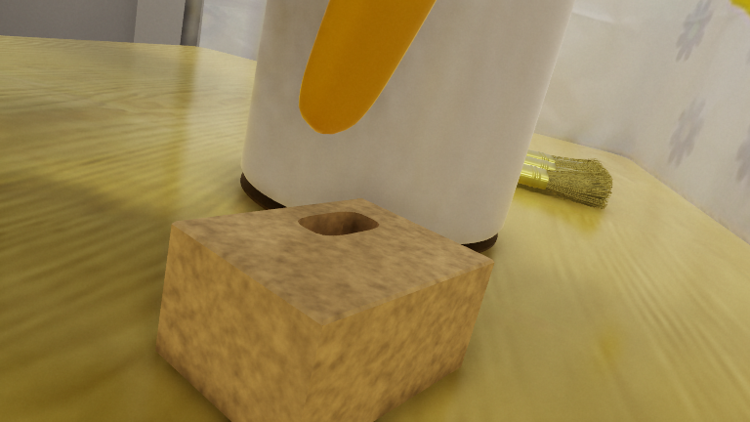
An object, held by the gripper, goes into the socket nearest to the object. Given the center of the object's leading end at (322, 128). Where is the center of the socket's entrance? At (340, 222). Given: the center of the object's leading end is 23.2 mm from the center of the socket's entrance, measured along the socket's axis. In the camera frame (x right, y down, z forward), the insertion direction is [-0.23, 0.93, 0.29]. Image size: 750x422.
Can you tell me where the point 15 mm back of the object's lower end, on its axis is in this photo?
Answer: (353, 63)
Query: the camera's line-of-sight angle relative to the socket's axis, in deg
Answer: 71
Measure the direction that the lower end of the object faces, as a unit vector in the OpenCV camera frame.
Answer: [-0.45, 0.78, 0.43]
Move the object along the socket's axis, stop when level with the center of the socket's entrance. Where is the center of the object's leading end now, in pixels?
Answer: (301, 231)
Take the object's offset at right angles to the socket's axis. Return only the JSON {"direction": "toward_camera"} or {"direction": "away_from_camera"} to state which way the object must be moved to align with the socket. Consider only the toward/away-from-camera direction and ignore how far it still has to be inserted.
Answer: {"direction": "away_from_camera"}
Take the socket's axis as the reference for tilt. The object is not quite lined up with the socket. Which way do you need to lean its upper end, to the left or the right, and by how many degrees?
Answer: To the left, 14°
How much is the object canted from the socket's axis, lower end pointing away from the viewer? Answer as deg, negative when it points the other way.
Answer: +11
